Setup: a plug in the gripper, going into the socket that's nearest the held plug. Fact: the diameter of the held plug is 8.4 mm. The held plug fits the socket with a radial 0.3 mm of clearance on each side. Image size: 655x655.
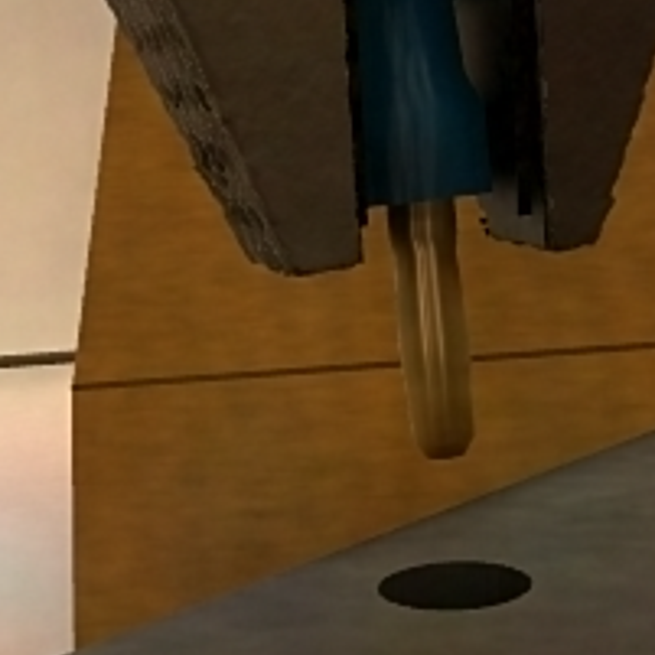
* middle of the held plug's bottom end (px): [446, 459]
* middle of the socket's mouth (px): [454, 585]
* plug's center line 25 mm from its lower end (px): [402, 30]
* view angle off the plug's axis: 83.5°
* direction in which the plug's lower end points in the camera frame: [0.12, 0.99, 0.12]
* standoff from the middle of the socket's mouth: 7 mm
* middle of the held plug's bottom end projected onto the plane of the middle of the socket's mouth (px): [451, 575]
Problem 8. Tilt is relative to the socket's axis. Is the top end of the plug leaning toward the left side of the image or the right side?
Left side
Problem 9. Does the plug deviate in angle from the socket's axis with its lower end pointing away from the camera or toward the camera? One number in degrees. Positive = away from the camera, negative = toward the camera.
-9.5
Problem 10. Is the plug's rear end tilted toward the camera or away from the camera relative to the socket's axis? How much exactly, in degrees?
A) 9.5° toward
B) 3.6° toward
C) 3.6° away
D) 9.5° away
D
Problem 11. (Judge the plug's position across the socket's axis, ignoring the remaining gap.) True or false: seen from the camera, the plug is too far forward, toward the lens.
False
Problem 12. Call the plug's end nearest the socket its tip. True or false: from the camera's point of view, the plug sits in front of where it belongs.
False
